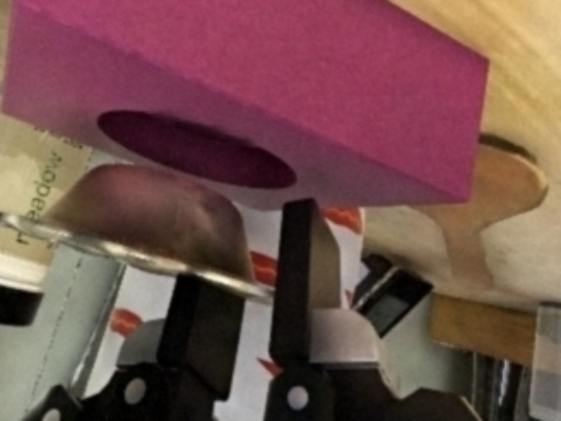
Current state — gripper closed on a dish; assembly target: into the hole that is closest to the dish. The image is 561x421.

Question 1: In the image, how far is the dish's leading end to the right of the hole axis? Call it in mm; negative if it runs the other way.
-4.8

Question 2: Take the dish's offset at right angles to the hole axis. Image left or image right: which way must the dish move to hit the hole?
Image right
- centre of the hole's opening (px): (195, 154)
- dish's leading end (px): (168, 184)
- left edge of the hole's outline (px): (96, 123)
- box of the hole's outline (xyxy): [96, 110, 296, 188]
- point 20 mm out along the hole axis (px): (174, 219)
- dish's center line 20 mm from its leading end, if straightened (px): (146, 253)
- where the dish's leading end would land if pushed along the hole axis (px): (180, 147)
